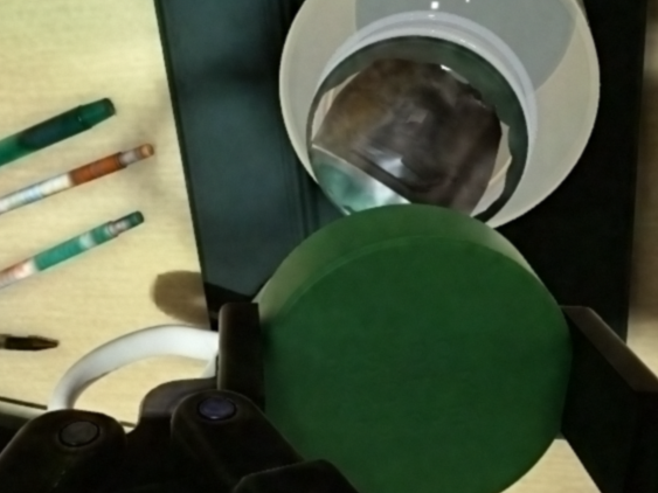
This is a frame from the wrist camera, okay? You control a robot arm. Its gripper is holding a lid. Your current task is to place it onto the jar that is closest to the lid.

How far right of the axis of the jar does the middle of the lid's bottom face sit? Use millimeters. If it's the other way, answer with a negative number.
9
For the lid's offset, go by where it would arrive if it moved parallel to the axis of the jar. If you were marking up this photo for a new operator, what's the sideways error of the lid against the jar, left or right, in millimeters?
Right, 9 mm
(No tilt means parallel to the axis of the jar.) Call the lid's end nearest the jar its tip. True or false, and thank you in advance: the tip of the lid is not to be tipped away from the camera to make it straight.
True
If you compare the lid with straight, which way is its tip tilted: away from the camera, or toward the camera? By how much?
Away from the camera, 10 degrees
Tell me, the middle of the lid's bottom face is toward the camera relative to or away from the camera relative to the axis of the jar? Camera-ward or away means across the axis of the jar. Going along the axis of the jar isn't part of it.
away
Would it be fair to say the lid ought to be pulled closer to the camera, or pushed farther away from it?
pulled
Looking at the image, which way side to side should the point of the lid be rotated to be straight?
Right
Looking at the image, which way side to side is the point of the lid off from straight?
Left
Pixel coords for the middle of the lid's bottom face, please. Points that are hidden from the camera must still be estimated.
(399, 343)
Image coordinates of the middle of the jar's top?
(412, 146)
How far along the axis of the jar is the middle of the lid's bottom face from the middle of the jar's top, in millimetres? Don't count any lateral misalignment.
30 mm
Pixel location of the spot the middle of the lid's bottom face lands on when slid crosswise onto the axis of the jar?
(392, 199)
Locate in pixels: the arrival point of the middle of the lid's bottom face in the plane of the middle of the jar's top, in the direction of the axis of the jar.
(416, 275)
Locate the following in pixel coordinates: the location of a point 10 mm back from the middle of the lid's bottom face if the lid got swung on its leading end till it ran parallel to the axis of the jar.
(392, 371)
